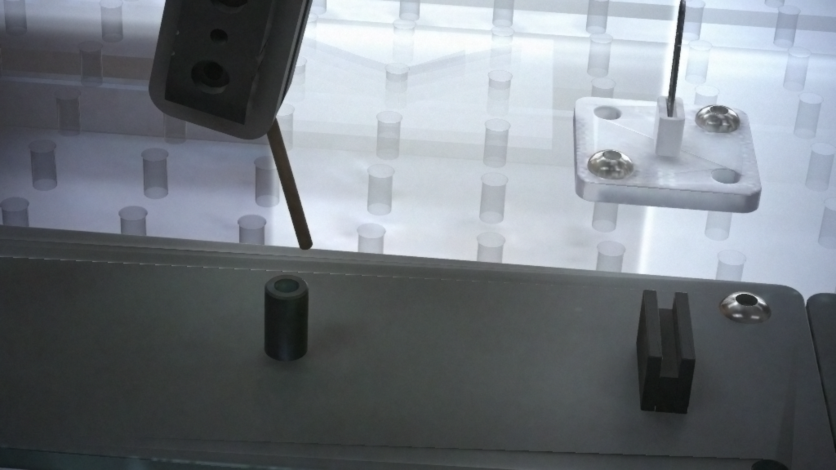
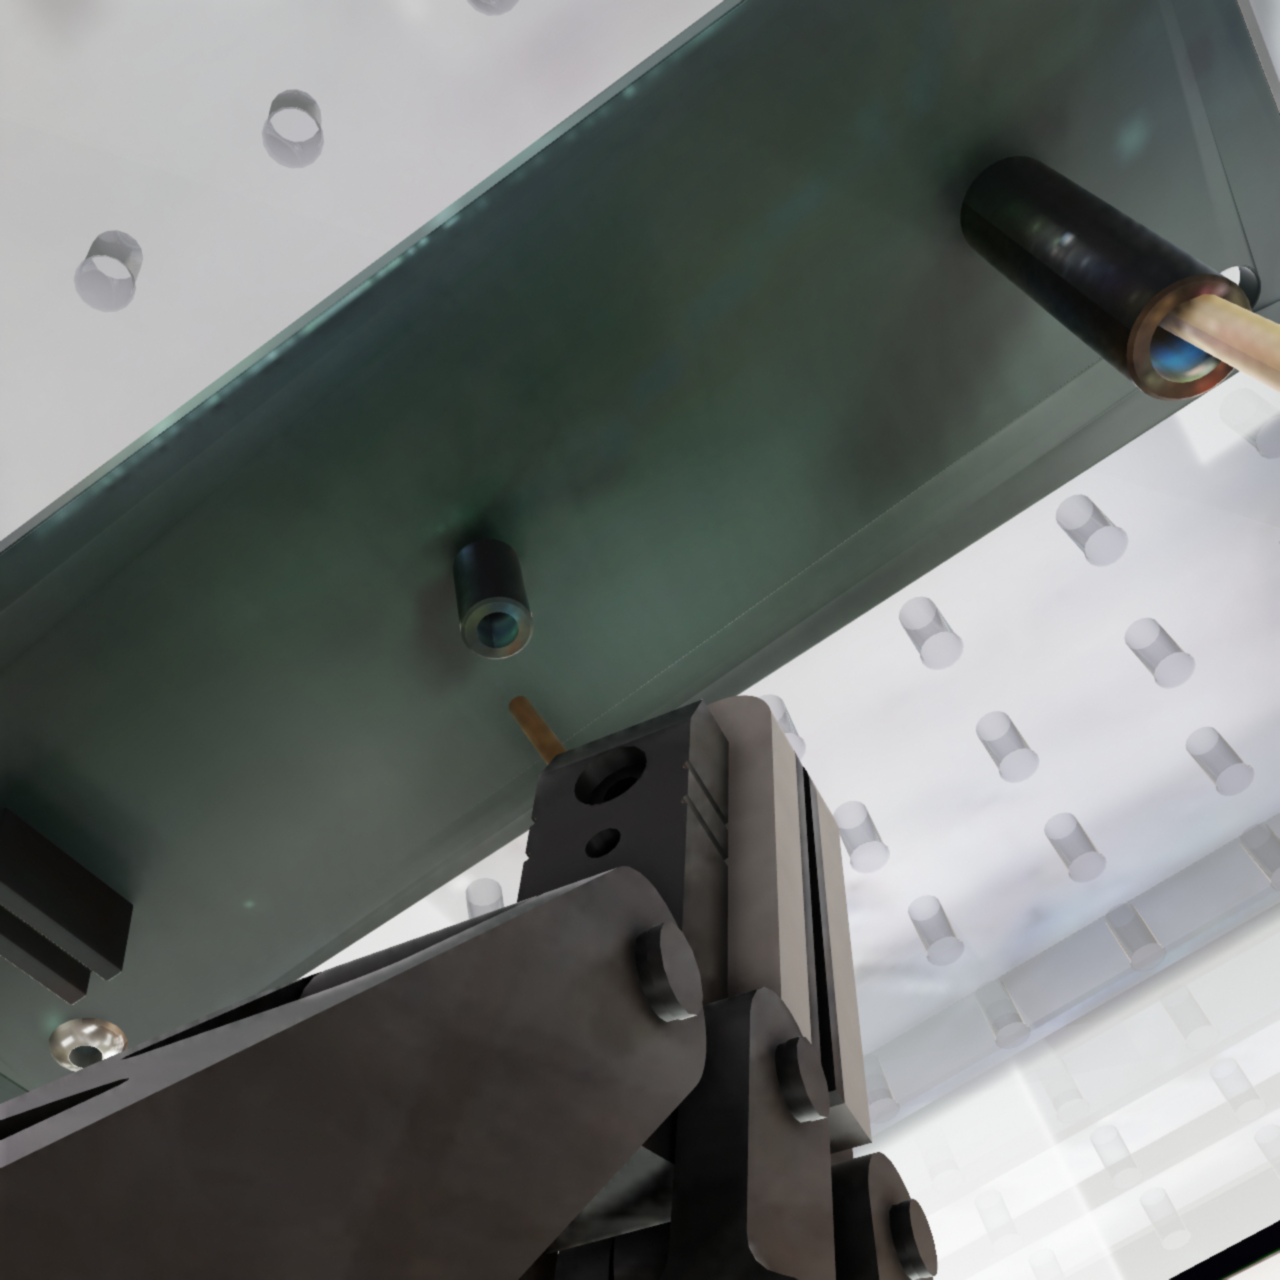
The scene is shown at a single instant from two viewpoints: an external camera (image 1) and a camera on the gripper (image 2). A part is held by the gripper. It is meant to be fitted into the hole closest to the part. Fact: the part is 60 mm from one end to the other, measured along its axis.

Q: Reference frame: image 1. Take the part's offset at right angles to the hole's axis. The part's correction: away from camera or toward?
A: Toward the camera.
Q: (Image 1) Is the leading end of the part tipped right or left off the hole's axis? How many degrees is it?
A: Right, 15°
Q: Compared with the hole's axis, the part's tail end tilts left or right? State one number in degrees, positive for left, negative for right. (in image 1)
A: 15
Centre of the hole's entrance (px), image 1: (286, 285)
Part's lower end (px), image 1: (306, 246)
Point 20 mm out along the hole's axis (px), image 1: (287, 190)
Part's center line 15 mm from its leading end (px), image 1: (286, 177)
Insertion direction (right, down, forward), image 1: [-0.05, 0.85, 0.53]
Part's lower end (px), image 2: (518, 705)
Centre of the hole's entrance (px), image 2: (497, 630)
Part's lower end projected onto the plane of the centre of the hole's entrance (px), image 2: (515, 684)
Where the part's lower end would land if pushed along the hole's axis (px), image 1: (306, 265)
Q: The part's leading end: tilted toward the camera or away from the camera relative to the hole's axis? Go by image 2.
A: Away
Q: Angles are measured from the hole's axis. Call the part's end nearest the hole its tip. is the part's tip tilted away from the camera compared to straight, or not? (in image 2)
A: yes
